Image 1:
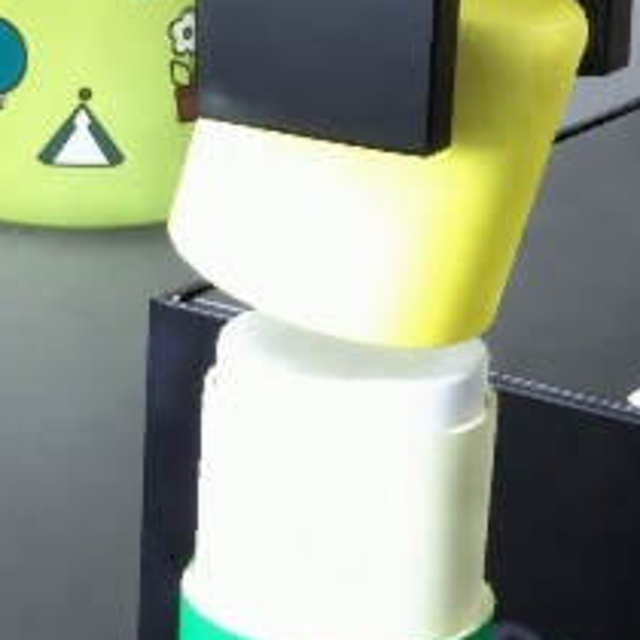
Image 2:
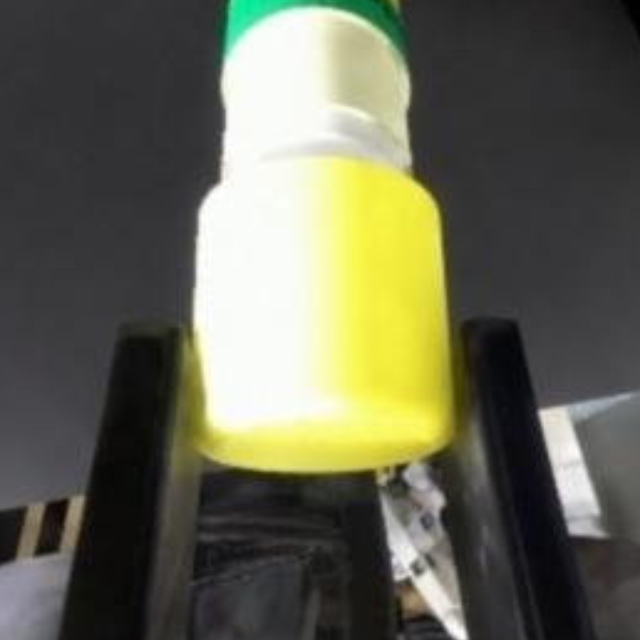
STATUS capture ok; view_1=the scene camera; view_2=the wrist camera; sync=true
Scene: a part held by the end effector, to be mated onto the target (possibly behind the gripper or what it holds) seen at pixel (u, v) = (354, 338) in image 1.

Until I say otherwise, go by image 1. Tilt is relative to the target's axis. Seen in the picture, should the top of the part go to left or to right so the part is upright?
left
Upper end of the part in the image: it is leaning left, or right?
right
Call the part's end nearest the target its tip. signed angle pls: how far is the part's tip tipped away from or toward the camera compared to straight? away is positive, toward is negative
+5.6°
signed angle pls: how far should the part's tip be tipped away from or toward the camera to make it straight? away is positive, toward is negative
-5.6°
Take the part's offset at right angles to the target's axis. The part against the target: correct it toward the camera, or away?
toward the camera
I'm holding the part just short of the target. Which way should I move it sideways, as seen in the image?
Right.
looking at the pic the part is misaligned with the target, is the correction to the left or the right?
to the right
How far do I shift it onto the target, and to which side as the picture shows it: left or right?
2.4 mm to the right
